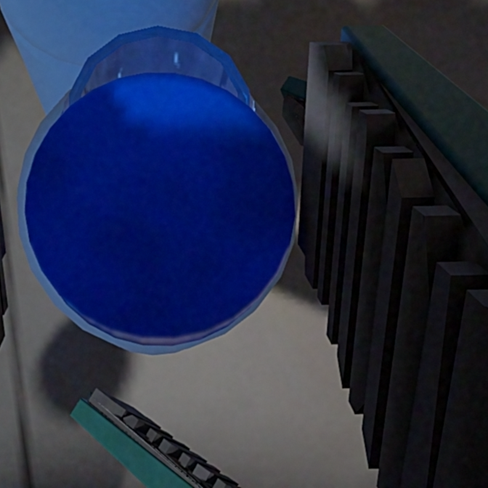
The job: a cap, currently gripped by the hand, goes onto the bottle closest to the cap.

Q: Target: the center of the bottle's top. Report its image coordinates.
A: (159, 110)
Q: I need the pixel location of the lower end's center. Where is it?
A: (158, 218)
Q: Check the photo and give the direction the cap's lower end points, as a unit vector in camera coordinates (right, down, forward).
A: [0.04, 0.31, 0.95]
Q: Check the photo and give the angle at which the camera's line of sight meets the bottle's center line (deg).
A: 18°
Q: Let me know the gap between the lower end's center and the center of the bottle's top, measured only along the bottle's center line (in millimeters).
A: 5 mm
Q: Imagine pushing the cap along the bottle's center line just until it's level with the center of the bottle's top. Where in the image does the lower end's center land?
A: (158, 225)
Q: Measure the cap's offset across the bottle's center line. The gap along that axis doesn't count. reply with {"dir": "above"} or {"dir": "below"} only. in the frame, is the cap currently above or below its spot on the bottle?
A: {"dir": "below"}
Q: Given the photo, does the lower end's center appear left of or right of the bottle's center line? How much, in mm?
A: 0 mm
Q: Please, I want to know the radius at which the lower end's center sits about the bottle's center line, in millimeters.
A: 15 mm
